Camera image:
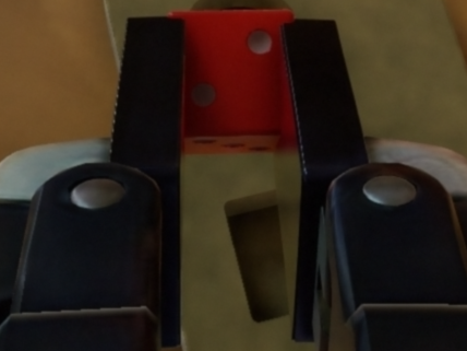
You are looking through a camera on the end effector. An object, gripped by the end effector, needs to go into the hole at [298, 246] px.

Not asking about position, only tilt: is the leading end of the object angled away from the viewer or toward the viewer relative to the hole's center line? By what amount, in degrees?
9.6 degrees away
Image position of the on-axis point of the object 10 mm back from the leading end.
(231, 80)
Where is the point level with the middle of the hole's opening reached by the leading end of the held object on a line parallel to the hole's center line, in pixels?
(225, 168)
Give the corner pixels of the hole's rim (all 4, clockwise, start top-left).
(222, 202), (342, 173), (376, 291), (253, 324)
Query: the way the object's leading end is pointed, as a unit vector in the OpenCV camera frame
[-0.09, 0.23, 0.97]
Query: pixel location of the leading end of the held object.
(230, 95)
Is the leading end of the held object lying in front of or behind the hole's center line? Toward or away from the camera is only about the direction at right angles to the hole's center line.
Behind
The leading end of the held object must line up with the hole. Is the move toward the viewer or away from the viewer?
Toward
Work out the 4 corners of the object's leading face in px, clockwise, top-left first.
(170, 39), (287, 37), (291, 153), (171, 156)
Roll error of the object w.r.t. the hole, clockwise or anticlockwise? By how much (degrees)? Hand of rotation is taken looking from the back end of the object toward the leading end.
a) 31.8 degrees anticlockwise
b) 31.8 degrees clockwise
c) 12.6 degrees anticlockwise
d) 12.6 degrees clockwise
d
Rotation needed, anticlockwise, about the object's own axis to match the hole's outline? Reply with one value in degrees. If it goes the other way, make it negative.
12.6
